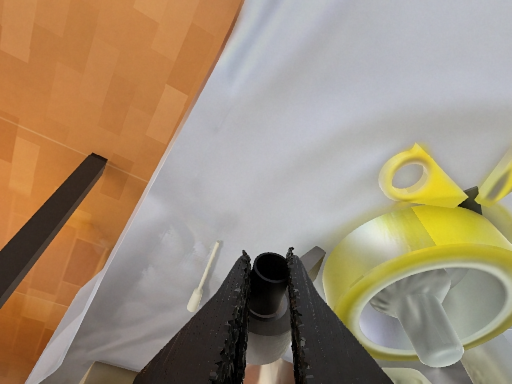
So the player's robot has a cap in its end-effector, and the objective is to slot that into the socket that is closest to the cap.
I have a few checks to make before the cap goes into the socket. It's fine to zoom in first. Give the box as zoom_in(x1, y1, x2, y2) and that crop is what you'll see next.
zoom_in(190, 240, 290, 340)
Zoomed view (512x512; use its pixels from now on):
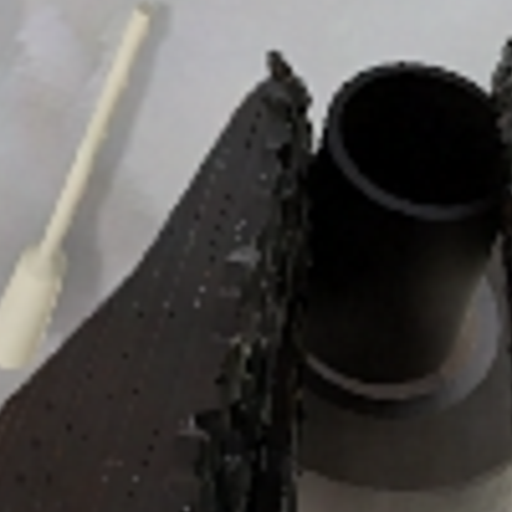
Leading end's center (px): (371, 309)
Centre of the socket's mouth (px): (380, 308)
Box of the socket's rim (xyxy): [281, 226, 479, 398]
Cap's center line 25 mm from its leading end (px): (424, 137)
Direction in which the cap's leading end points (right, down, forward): [-0.18, 0.81, 0.56]
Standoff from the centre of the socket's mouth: 2 mm
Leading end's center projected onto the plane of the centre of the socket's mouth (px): (368, 320)
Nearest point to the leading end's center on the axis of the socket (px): (383, 297)
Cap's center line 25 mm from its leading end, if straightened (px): (415, 135)
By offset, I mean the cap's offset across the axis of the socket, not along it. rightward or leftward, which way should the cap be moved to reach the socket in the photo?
rightward
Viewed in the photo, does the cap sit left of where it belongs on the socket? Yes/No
Yes
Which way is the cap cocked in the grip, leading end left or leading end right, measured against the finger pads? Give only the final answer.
Left
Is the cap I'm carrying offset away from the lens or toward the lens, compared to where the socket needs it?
It's offset toward the lens.
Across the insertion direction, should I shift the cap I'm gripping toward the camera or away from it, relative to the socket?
I should shift it away from the camera.
